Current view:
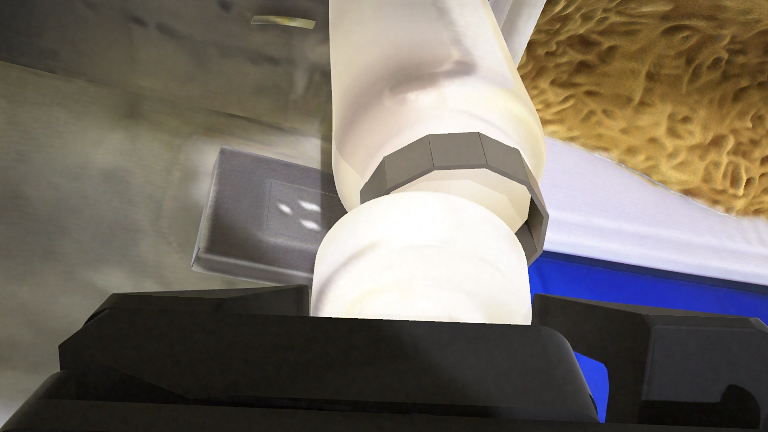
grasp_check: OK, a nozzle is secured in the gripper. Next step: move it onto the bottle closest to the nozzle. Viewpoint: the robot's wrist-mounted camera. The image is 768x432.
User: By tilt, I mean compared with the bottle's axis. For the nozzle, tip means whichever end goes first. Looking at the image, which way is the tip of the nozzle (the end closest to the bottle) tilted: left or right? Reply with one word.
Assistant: right
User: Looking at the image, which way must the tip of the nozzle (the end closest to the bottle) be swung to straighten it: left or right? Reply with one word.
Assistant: left
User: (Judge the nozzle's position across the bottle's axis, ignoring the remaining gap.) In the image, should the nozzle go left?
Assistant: No
